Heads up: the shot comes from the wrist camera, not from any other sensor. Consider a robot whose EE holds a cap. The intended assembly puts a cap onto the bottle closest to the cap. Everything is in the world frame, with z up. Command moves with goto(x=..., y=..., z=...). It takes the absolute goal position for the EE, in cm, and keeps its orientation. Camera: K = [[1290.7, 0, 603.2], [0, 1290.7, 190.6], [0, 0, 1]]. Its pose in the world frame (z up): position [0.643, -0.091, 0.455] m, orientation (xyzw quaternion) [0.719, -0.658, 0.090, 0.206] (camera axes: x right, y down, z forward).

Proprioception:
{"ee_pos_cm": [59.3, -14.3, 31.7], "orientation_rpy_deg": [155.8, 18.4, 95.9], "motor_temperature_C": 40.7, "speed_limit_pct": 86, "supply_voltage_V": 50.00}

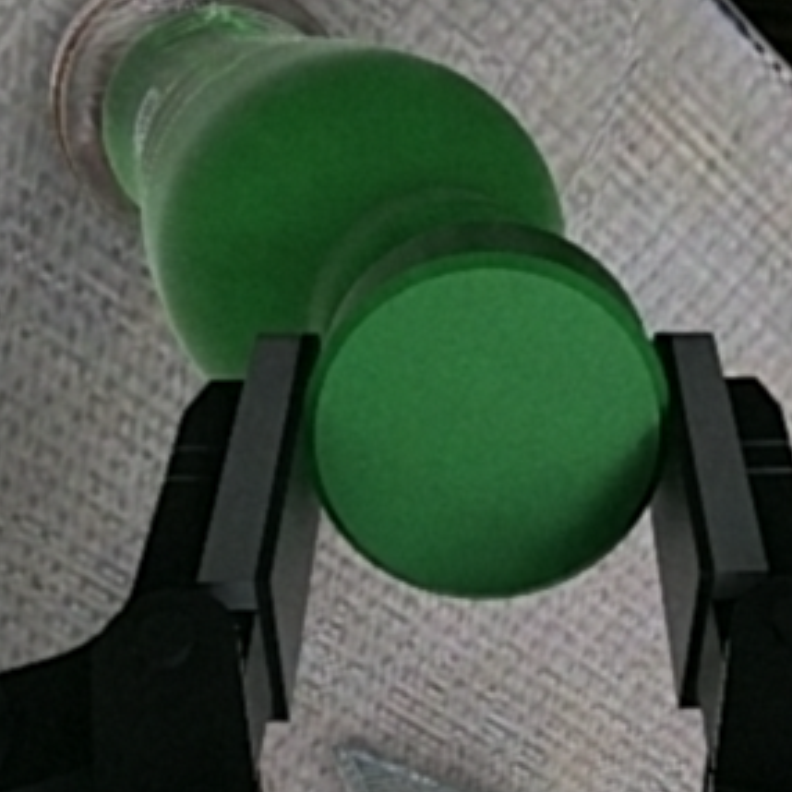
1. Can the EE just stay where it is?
goto(x=59.3, y=-14.3, z=31.7)
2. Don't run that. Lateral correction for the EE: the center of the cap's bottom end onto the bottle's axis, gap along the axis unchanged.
goto(x=59.6, y=-14.3, z=31.7)
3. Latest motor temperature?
40.7 C
